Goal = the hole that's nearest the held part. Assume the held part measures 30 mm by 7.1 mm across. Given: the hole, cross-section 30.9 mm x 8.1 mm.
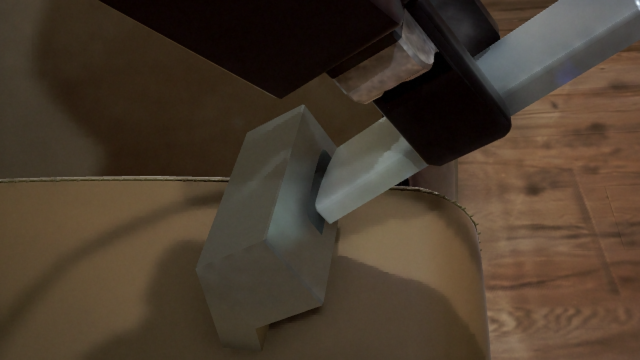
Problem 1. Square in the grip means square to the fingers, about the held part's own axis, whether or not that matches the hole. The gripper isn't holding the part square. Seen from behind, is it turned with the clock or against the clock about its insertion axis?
It's turned with the clock.
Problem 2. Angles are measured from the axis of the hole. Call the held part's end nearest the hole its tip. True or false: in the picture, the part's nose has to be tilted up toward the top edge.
True
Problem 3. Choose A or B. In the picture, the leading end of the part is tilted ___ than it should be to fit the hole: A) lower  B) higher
A
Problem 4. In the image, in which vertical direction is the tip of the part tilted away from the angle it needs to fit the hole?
Down
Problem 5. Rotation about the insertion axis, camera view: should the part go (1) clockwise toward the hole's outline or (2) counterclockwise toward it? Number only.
2
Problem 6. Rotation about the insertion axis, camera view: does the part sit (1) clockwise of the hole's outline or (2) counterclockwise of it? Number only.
1
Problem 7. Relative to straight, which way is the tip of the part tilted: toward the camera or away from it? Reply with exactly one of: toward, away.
away
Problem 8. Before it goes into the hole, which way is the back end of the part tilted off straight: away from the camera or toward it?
The back end is tilted 5.6° toward the camera.
